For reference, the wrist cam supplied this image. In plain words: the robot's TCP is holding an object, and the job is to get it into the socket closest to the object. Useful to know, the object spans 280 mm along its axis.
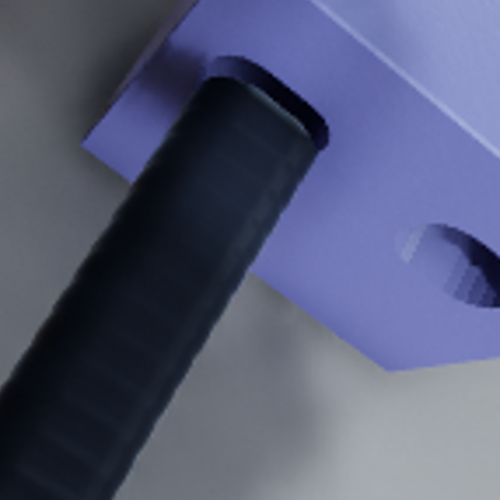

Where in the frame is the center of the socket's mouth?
x=261, y=110
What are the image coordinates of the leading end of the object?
x=256, y=121
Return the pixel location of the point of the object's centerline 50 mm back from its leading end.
x=138, y=312
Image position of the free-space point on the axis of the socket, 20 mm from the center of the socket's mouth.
x=216, y=184
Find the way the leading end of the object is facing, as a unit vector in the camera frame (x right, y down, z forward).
[0.50, -0.80, 0.33]
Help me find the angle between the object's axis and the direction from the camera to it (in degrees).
56.9°
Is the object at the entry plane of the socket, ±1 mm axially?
Yes
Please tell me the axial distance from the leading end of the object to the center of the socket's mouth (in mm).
0.6 mm
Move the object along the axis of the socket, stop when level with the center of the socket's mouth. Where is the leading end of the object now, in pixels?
x=257, y=119
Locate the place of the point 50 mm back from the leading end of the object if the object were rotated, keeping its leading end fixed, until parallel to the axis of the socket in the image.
x=137, y=313
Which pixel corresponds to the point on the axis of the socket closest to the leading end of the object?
x=260, y=112
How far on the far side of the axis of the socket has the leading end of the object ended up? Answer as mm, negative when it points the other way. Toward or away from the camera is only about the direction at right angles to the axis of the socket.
3.5
